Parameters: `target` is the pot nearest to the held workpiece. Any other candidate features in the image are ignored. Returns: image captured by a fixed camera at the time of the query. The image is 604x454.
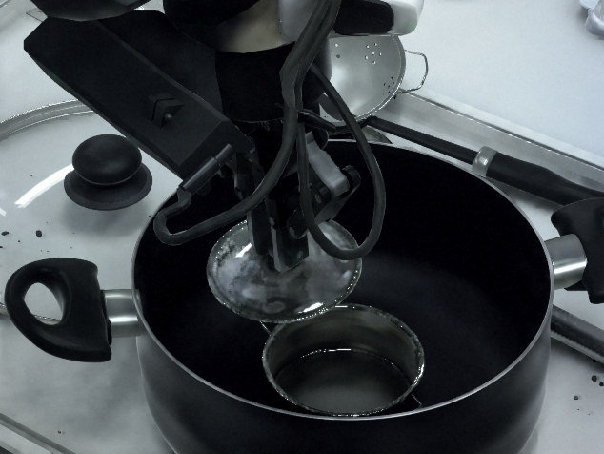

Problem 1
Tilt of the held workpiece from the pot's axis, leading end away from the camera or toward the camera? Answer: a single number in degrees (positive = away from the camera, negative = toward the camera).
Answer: 4
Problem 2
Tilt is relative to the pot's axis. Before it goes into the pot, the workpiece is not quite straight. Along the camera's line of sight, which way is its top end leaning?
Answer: Toward the camera
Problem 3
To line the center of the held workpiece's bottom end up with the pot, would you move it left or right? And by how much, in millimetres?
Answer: Right, 33.3 mm
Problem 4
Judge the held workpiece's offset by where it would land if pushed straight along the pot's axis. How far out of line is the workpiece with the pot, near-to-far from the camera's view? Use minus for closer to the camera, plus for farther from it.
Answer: -5.6 mm
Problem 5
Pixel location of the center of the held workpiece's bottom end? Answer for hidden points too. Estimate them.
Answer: x=284, y=267
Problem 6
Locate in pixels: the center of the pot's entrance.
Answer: x=342, y=268
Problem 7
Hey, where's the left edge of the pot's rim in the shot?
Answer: x=134, y=263
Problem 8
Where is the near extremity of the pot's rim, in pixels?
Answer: x=341, y=418
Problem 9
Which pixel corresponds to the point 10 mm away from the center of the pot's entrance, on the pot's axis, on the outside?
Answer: x=342, y=255
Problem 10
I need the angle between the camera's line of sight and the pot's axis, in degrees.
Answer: 49°
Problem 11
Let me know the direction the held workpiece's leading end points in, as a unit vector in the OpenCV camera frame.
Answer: [0.06, 0.72, 0.69]
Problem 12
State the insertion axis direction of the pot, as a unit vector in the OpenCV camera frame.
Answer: [-0.01, 0.77, 0.64]
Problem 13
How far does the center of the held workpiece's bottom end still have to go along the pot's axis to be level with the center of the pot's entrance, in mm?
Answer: 4.9 mm
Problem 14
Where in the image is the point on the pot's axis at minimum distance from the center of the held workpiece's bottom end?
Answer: x=342, y=261
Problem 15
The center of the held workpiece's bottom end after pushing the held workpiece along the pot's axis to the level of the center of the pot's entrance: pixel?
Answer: x=284, y=273
